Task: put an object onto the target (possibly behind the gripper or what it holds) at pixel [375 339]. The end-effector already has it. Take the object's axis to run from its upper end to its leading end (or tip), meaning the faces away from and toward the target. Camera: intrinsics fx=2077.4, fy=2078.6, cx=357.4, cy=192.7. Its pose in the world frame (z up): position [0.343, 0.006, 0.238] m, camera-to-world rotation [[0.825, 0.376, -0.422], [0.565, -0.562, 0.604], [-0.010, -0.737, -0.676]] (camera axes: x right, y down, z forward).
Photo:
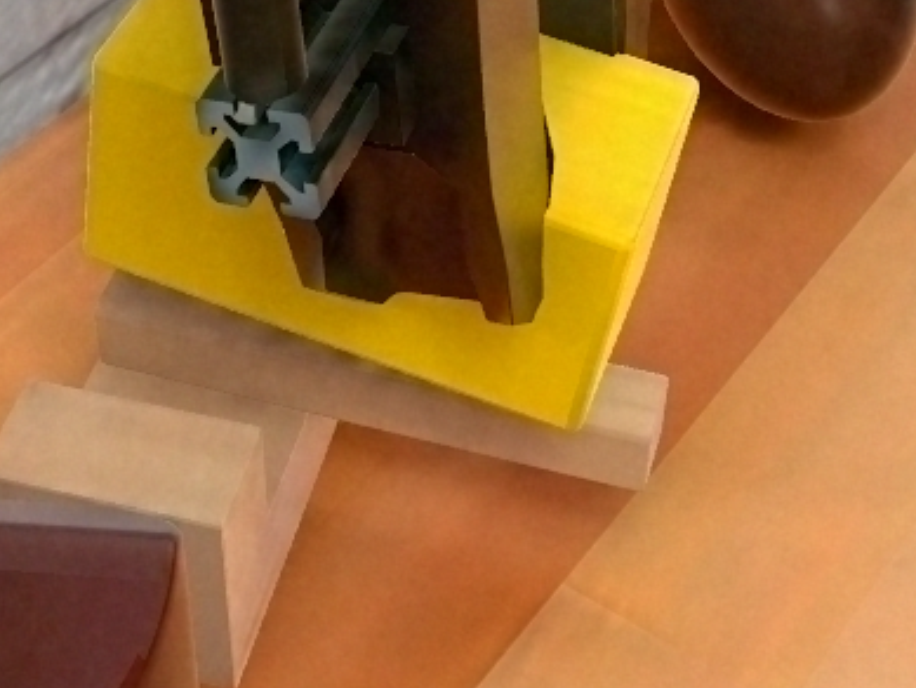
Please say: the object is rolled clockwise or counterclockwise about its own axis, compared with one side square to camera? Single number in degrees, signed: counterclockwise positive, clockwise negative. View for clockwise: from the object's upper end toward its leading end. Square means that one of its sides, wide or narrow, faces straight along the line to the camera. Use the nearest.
-13
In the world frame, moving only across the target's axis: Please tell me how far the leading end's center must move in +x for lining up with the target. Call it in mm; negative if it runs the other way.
0.9
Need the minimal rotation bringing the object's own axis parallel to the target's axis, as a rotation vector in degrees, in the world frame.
[4, -7, 0]
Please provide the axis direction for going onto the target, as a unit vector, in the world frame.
[0.00, 0.00, -1.00]
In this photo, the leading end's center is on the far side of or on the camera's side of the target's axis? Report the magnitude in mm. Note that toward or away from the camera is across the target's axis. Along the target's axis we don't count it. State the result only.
Far side, 0.5 mm
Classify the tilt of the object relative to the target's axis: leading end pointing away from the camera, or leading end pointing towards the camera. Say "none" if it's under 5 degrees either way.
none
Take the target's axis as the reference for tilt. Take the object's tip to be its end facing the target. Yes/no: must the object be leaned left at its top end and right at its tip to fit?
yes
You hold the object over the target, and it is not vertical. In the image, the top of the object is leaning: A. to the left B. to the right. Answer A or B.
B
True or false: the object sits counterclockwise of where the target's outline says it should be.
False.
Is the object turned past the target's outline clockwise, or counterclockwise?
clockwise
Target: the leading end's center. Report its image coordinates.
(368, 263)
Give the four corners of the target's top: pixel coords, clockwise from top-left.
(124, 247), (669, 369), (650, 438), (89, 308)
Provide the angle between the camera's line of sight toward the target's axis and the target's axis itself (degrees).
43 degrees
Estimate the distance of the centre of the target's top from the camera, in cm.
24.8 cm
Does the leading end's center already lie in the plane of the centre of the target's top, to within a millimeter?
No
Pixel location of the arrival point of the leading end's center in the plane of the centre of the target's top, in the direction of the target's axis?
(369, 335)
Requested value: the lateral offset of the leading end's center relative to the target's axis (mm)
0.9 mm
